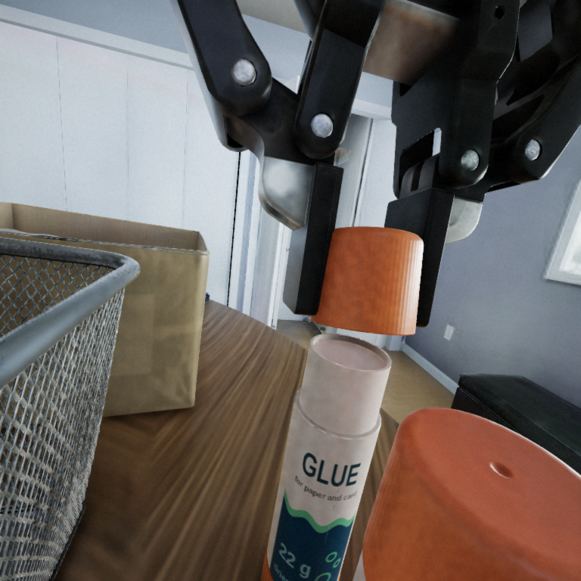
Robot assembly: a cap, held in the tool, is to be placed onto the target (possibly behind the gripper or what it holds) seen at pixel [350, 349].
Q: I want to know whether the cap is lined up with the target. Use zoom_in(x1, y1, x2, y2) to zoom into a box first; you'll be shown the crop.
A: zoom_in(240, 180, 500, 440)
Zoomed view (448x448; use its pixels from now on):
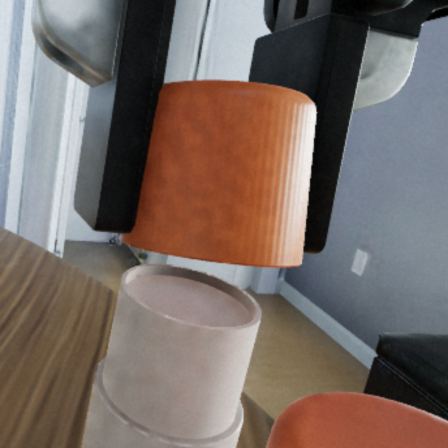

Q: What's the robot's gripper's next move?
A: Tilt the cap's top 7° right and 12° closer to the camera, pivoting on its bottom. Move the cap 1 mm left and 3 mm farther from the camera. Then push it straight on.
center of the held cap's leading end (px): (207, 250)
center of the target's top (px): (189, 291)
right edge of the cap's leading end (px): (300, 263)
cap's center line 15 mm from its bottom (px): (217, 158)
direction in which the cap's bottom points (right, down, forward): [-0.11, 0.99, 0.00]
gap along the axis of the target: 9 mm
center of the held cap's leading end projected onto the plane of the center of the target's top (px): (195, 301)
